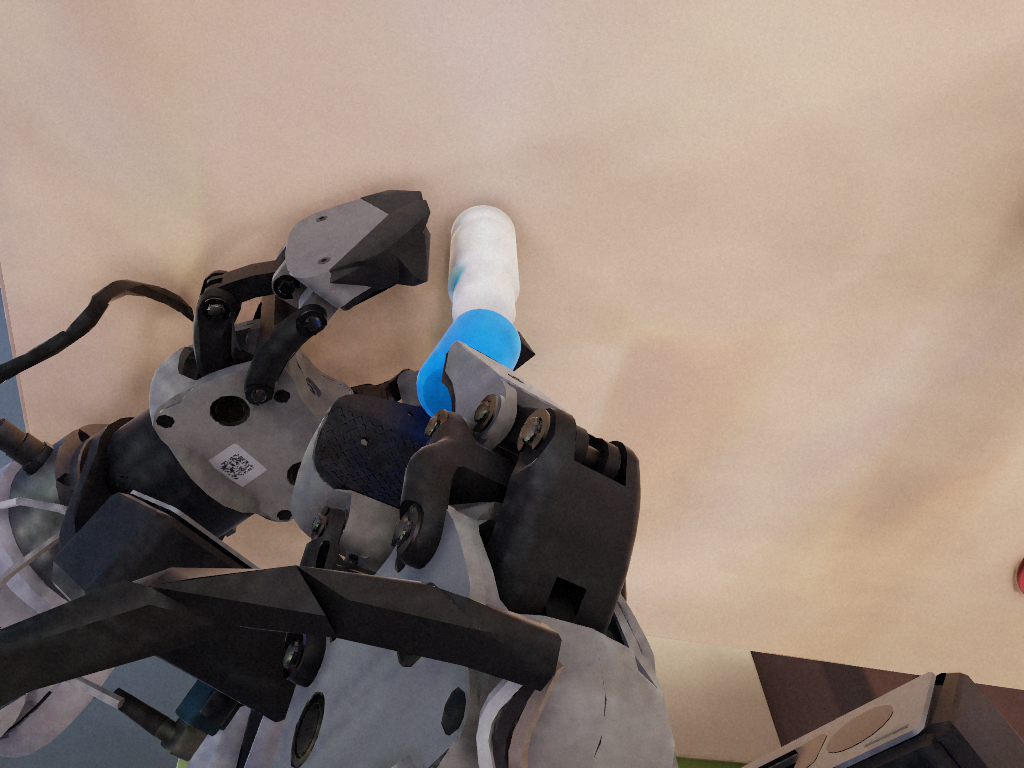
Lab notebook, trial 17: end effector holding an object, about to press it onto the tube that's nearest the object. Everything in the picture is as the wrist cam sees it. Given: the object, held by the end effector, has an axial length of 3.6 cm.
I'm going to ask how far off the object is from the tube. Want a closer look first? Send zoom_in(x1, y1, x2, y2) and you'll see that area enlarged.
zoom_in(420, 240, 580, 400)
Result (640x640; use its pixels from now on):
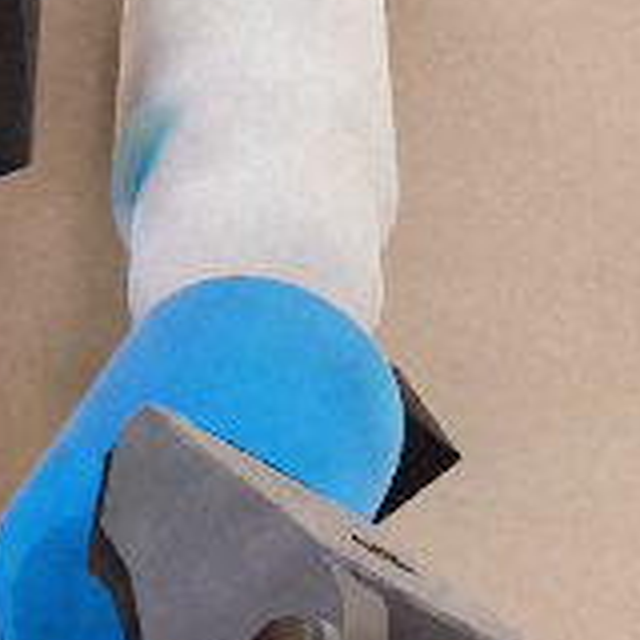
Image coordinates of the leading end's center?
(257, 412)
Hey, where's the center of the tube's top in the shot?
(255, 303)
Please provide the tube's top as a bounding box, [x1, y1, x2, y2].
[127, 194, 383, 405]
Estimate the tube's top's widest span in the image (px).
256 px
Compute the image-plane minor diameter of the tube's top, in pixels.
211 px
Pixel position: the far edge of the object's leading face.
(251, 544)
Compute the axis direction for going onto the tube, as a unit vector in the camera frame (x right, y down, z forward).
[-0.04, -0.64, 0.77]
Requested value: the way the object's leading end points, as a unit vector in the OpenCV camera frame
[0.21, -0.47, 0.86]
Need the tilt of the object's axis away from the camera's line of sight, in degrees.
29 deg
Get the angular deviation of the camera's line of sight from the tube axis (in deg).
34 deg
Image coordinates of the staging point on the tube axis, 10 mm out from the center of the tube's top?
(256, 370)
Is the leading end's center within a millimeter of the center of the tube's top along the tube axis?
No
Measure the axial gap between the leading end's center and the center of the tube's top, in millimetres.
13.5 mm
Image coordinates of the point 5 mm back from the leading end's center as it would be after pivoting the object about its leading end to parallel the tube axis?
(257, 449)
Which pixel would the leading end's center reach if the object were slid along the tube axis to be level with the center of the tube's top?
(256, 319)
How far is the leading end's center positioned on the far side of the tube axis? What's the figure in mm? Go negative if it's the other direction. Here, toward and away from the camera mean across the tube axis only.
1.7
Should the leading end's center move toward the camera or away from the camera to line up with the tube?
Toward
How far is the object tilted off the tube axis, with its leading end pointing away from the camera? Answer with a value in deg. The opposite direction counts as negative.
11
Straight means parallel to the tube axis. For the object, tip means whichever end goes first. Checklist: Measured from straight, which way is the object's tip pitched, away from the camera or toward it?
The tip is pitched 11° away from the camera.
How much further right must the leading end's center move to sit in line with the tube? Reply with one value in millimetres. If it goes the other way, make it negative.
-0.1
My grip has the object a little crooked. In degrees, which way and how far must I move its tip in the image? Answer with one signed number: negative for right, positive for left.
14°
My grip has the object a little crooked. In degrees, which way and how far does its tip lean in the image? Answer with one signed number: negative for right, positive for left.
-14°
